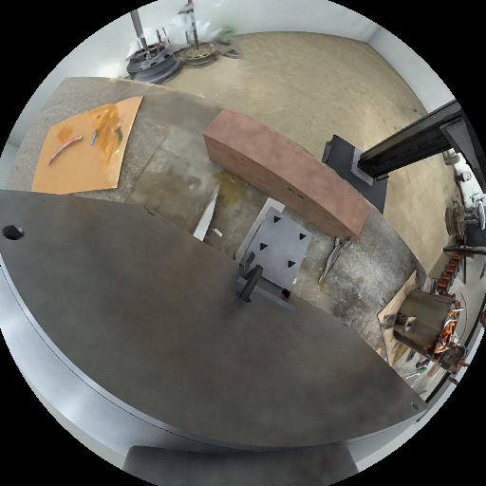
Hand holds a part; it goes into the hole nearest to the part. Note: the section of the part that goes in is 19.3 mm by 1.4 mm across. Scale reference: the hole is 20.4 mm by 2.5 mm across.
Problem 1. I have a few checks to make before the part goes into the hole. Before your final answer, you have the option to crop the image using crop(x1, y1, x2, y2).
crop(230, 150, 330, 250)
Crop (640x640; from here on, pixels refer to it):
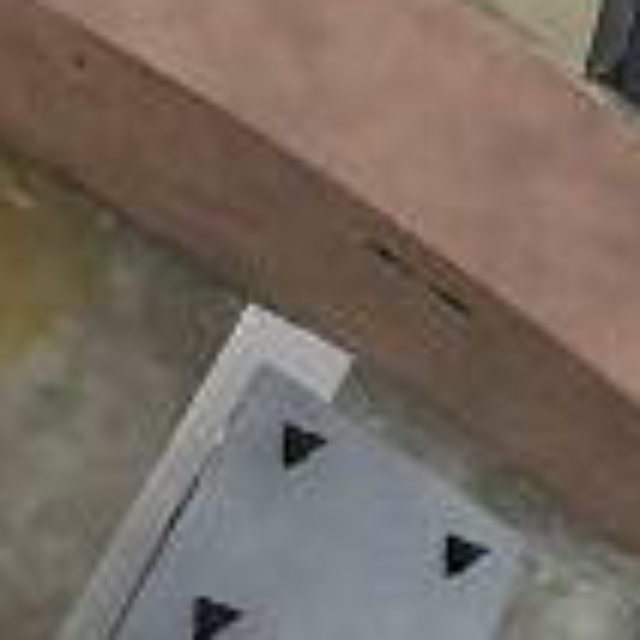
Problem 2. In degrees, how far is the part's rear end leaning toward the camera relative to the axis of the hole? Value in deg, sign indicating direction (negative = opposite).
-2
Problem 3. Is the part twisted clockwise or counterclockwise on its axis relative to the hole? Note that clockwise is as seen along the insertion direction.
Counterclockwise
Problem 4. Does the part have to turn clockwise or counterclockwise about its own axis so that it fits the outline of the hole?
Clockwise
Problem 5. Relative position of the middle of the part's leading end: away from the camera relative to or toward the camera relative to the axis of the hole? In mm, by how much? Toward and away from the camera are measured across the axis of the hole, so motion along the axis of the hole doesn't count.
Can't tell exactly from this view: probably between 0.0 mm and 10.0 mm away. A closer look or another angle would help.
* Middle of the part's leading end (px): (303, 329)
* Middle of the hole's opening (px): (420, 278)
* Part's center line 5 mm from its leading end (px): (287, 355)
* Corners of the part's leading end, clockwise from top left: (252, 300), (354, 355), (354, 358), (252, 303)
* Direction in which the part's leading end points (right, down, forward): [0.52, -0.85, -0.02]
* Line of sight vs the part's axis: 74°
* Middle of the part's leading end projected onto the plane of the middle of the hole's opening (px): (353, 244)
